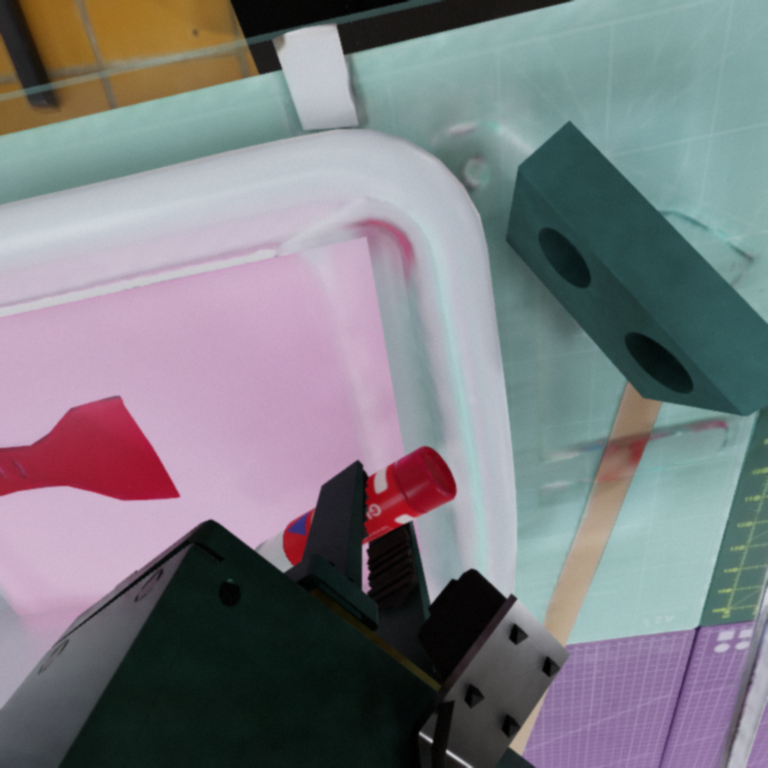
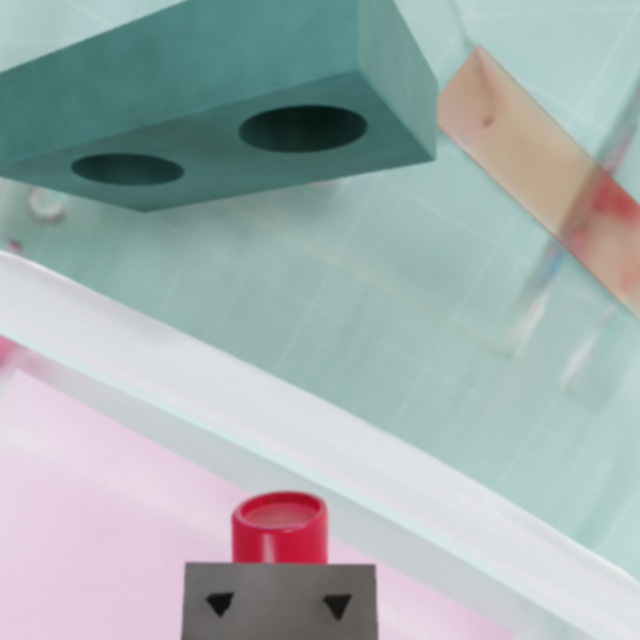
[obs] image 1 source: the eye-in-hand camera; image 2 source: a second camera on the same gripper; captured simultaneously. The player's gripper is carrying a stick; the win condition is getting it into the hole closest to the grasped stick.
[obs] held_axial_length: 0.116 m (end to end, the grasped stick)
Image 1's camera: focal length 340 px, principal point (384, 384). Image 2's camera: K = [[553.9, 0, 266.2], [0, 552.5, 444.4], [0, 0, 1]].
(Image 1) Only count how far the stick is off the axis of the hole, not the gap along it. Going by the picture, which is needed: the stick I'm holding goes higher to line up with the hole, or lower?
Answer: lower

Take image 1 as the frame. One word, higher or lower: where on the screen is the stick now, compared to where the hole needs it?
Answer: higher

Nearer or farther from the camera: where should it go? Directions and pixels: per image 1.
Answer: nearer

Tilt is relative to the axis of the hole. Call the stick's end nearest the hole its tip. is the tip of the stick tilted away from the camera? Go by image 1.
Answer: no

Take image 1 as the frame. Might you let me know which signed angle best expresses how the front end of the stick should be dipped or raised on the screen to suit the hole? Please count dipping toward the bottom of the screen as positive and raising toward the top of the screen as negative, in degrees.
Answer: -3°

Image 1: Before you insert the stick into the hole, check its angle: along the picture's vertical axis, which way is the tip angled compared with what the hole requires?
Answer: Down

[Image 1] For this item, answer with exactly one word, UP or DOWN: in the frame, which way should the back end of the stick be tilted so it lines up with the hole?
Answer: DOWN
